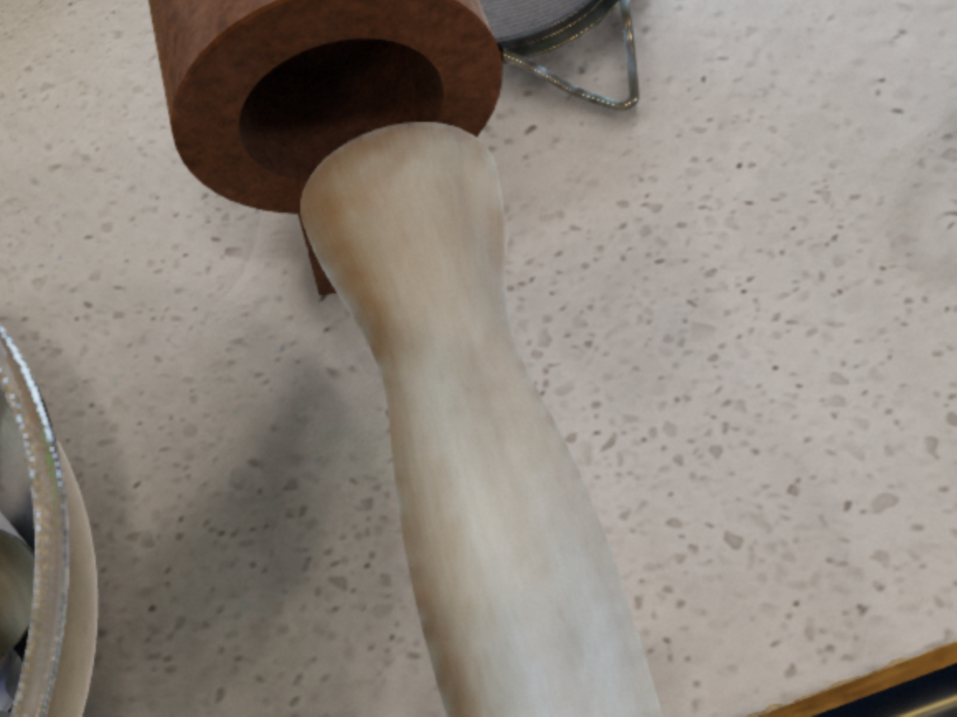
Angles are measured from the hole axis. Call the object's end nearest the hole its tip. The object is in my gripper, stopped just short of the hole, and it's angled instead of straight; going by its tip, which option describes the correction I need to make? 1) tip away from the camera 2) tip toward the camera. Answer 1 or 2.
2
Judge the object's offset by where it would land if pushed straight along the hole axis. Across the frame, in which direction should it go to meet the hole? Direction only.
left
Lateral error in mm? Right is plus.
7.0 mm
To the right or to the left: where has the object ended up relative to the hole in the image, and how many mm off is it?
To the right, 7.0 mm
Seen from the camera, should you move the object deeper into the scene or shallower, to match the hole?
Shallower
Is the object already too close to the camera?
No
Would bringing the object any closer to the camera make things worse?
No
